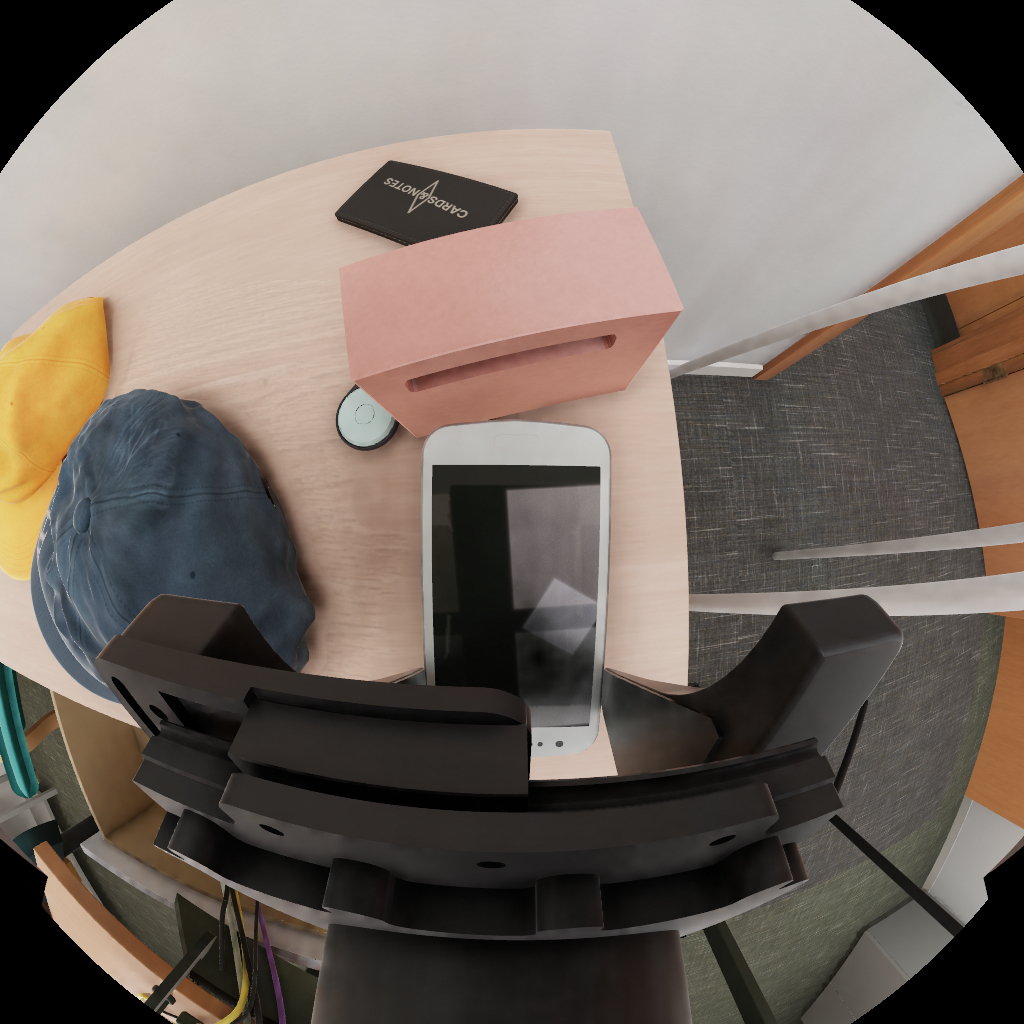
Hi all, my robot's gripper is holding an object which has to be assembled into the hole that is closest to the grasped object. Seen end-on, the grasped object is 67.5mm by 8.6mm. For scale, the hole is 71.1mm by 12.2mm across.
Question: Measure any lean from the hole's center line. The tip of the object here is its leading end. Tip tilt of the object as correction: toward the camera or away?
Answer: As correction, the tip should be tilted 3.3° away from the camera.

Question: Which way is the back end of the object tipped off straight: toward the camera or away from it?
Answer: The back end is tipped away from the camera.

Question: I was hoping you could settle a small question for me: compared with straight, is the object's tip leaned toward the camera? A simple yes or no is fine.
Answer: Yes

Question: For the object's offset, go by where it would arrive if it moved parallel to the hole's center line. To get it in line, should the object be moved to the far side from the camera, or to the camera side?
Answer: To the camera side, 17.0 mm.

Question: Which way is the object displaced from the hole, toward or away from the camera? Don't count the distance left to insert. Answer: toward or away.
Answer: away

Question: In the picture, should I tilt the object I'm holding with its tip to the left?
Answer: Yes

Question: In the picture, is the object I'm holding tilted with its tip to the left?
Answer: No

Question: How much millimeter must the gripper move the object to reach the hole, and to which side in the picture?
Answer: 3.3 mm to the right
